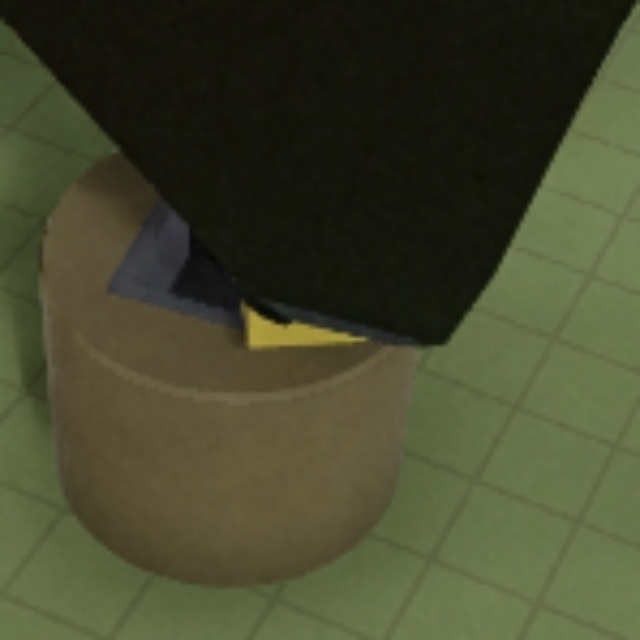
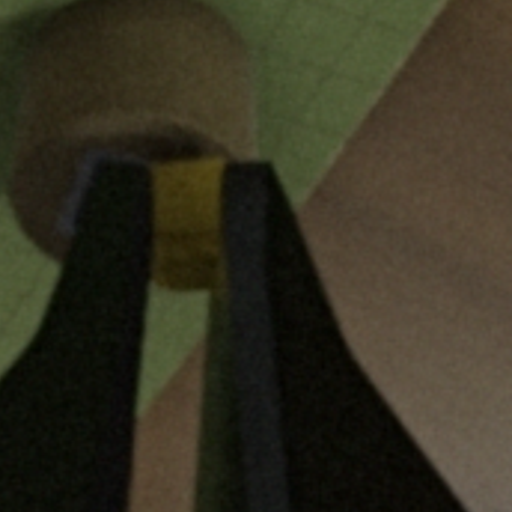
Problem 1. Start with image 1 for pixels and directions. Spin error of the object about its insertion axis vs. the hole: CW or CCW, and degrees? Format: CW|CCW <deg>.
CCW 26.1
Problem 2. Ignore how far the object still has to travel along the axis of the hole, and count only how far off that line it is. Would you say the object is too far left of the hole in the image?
No
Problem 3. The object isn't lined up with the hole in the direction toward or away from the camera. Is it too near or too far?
Too near
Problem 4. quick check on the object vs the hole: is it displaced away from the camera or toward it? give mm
toward the camera, 5.9 mm
